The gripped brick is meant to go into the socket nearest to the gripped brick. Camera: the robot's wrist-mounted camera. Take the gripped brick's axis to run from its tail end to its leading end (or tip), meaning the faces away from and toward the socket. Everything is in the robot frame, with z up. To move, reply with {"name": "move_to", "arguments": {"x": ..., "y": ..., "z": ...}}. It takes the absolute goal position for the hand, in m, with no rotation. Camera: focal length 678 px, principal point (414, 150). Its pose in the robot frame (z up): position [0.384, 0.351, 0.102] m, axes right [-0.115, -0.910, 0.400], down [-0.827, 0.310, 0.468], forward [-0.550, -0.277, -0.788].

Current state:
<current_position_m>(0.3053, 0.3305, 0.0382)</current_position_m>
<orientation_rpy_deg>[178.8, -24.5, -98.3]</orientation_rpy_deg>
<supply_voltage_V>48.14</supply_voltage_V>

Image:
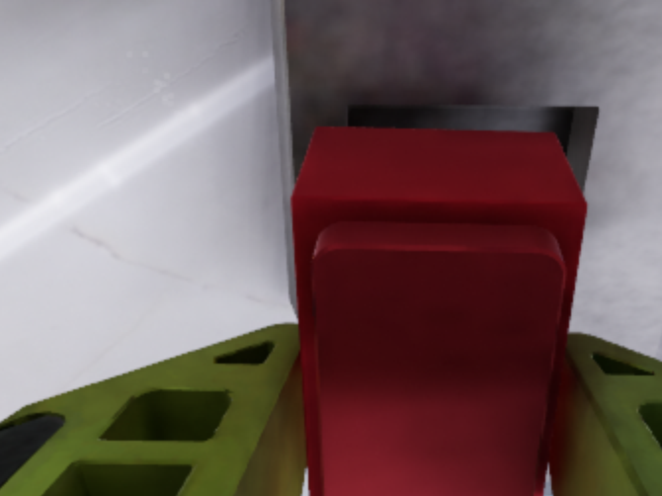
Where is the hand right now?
(0.3053, 0.3305, 0.0382)
